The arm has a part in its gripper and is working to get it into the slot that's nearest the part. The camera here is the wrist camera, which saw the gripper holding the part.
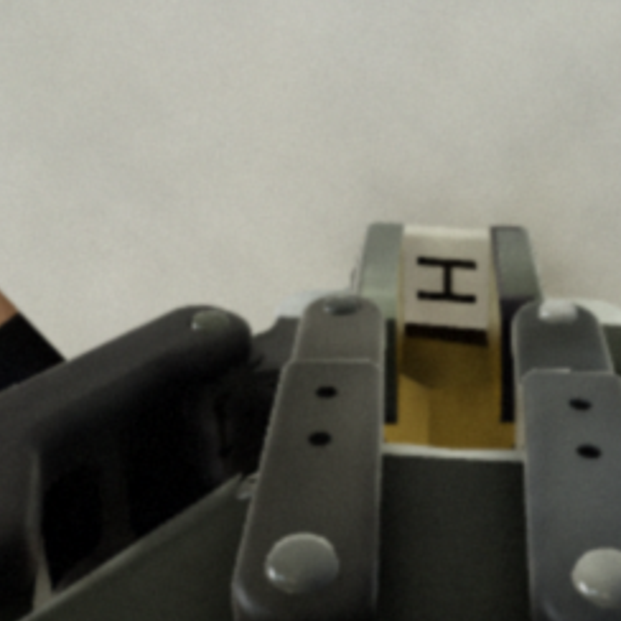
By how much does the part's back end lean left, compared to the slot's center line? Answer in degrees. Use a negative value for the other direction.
+1.2
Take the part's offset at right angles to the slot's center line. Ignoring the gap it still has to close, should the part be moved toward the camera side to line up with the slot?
Yes
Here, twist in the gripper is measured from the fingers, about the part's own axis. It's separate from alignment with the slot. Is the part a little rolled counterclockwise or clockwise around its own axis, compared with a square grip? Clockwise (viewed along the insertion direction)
clockwise
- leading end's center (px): [449, 322]
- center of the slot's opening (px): [452, 332]
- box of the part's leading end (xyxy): [399, 312, 499, 332]
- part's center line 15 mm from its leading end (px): [450, 250]
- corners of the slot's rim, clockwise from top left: [403, 316], [511, 331], [505, 348], [394, 333]
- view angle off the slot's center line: 61.1°
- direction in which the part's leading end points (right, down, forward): [0.03, 0.94, 0.34]
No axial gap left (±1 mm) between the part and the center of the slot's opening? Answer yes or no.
yes
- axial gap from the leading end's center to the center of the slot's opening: 0.000 m
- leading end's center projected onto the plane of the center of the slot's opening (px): [449, 324]
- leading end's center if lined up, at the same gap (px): [452, 330]
